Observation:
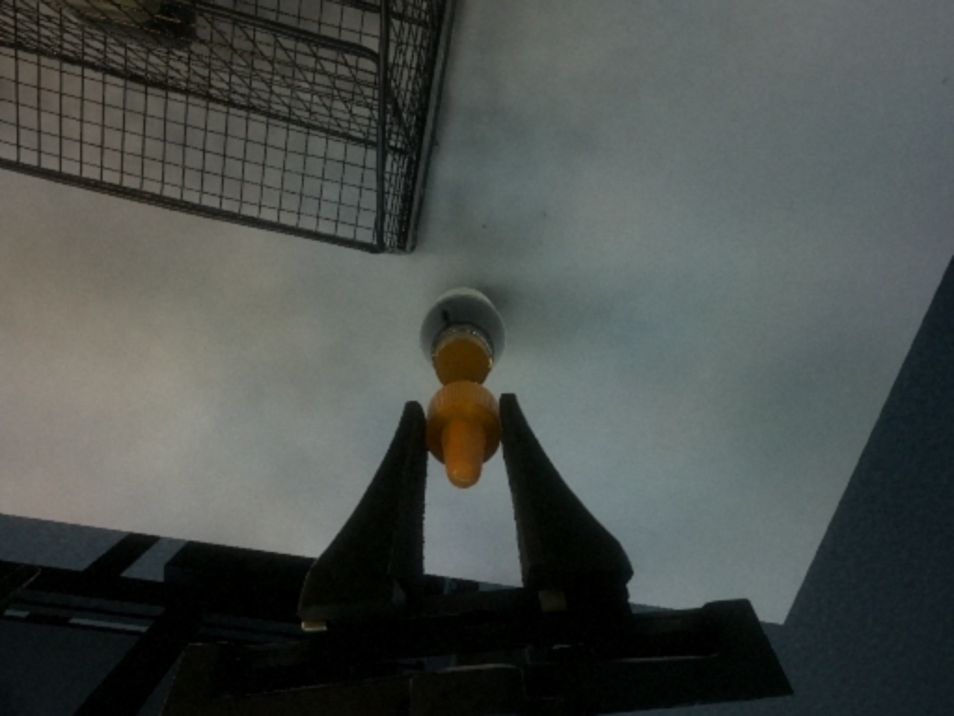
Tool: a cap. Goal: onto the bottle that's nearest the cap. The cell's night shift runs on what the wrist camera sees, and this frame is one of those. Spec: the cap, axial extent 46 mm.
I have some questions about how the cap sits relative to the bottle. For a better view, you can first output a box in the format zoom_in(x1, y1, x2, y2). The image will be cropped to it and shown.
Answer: zoom_in(320, 300, 530, 510)
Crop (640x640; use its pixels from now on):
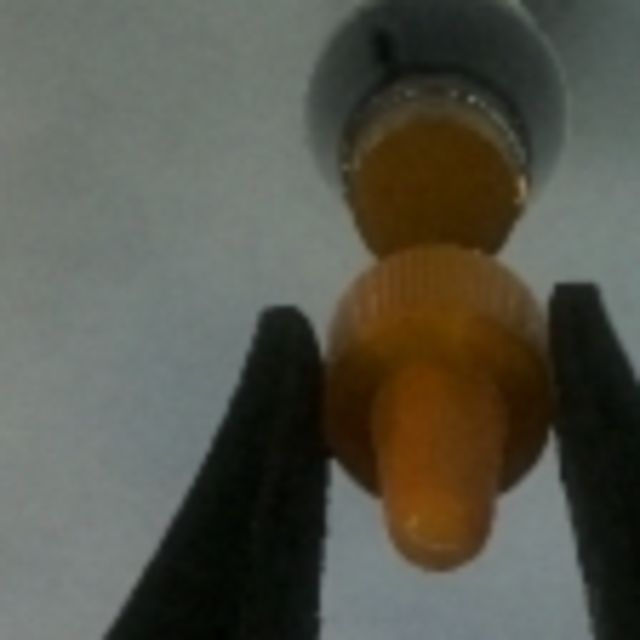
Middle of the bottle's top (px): (435, 202)
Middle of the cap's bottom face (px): (438, 345)
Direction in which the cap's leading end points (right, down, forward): [-0.04, -0.32, 0.95]
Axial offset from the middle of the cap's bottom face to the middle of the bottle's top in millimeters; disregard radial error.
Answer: Can't tell exactly from nearly end-on: roughly 9 to 28 mm. A look from the side would settle it.
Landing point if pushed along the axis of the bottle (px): (438, 307)
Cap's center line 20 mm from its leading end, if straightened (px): (437, 405)
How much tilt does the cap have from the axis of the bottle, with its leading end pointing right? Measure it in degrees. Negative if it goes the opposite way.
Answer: 0
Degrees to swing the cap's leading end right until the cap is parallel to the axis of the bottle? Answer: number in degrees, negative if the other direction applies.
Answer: 0
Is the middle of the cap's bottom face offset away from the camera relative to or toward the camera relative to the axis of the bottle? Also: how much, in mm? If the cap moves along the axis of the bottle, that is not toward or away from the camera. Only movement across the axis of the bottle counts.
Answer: 16.9 mm away
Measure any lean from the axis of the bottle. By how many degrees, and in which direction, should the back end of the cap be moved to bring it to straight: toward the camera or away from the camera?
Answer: 5°, toward the camera
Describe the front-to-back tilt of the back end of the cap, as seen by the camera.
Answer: Leaning away from the camera
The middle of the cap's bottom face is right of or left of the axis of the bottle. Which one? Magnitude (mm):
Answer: 0.6 mm right
